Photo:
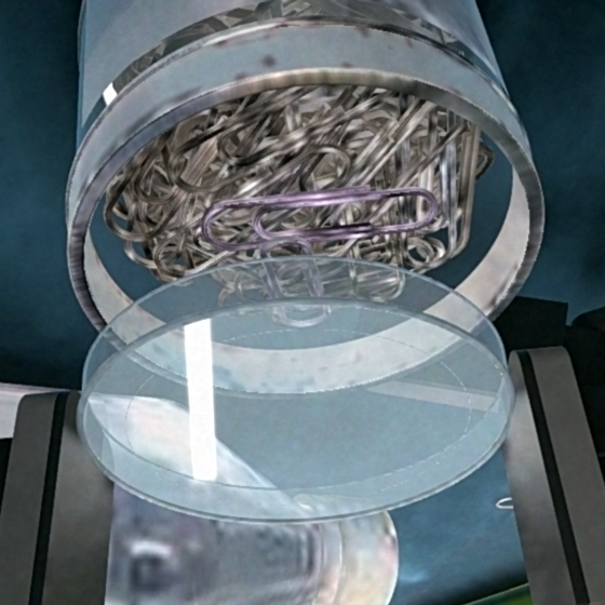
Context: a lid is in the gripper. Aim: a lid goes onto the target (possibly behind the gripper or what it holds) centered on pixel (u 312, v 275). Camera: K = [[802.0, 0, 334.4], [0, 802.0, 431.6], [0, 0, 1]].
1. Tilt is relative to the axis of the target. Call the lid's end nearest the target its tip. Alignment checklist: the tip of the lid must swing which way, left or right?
left

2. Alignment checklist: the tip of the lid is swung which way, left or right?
right

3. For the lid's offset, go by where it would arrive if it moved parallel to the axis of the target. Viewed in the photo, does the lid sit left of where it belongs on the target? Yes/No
Yes

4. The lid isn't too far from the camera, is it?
Yes, it is.

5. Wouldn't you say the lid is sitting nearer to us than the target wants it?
No
